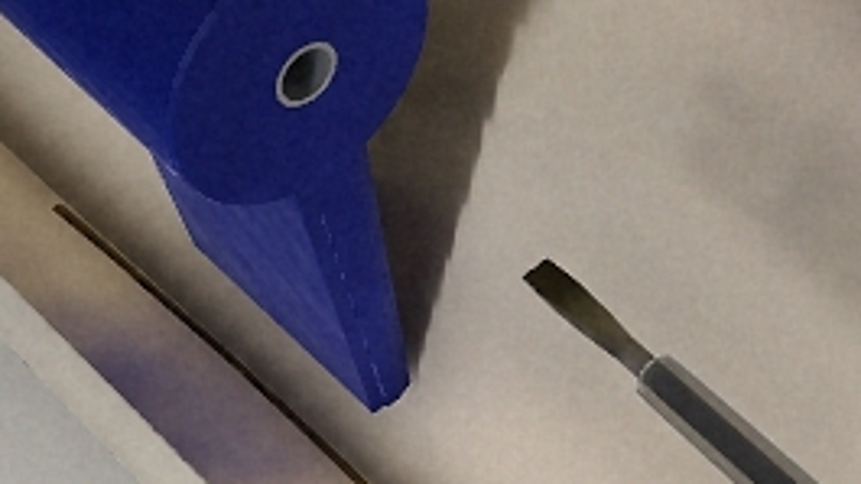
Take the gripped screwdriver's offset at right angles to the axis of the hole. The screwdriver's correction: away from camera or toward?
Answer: Toward the camera.
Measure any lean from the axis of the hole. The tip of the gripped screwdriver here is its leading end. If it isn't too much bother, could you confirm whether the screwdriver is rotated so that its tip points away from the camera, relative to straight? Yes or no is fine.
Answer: Yes
